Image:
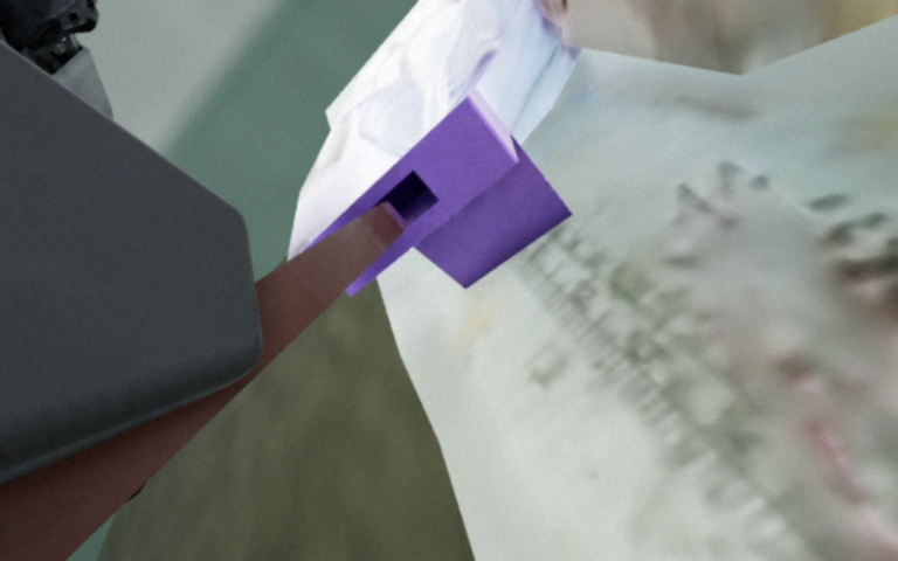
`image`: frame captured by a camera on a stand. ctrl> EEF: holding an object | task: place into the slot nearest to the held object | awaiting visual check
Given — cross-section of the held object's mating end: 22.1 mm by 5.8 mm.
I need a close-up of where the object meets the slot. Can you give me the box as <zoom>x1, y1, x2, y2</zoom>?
<zoom>20, 50, 520, 550</zoom>
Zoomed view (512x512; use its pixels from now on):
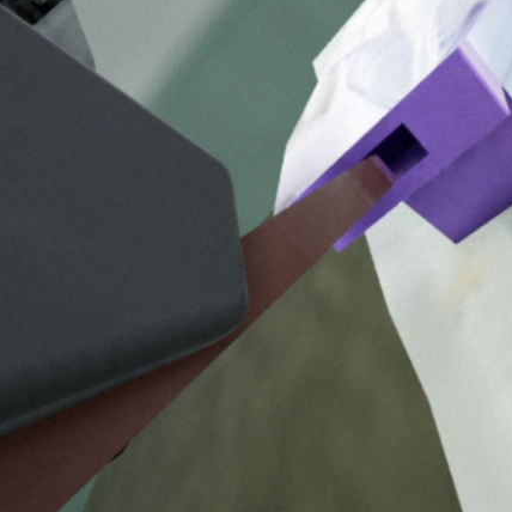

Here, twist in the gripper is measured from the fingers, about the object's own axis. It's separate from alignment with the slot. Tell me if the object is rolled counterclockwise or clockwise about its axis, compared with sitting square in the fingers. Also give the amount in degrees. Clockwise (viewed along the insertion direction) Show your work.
Across its leading end, its midline runs from (358, 171) to (378, 194)
Square in the fingers, that would run from (358, 171) to (378, 195)
So it's rolled about 1° counterclockwise
=> counterclockwise, 1°

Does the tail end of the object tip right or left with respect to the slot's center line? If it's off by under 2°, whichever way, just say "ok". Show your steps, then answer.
Leading end at (368, 183)
50 mm back along its center line: (138, 372)
If it were straight, that would be at (217, 395)
The difference has a component of 78.4 px left
At about 11.43 px/mm, that's 78.4 / 11.43 = 6.9 mm
Its tail end leans asin(6.9 / 50) = 8° that way, so its leading end points right
=> left

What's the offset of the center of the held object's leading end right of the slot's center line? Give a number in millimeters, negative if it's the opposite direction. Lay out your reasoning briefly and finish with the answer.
Leading end at (368, 183), slot at (372, 176)
Gap along the axis ≈ 3.5 mm
Pushed straight in, it lands at (372, 177)
Its miss has a component of 0.5 px right
Scale that way ≈ 4.93 px/mm
Offset = 0.5 / 4.93 = 0.1 mm
=> 0.1

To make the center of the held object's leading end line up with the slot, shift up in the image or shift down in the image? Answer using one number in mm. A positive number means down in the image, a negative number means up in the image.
-0.2

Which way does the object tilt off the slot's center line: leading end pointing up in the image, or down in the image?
down

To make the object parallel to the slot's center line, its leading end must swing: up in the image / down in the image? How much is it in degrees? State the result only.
up, 2°

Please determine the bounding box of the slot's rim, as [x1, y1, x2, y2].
[319, 122, 429, 223]

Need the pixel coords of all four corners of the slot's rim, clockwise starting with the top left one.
(319, 197), (402, 122), (429, 153), (346, 223)

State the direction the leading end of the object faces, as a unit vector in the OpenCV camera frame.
[0.23, -0.43, 0.87]
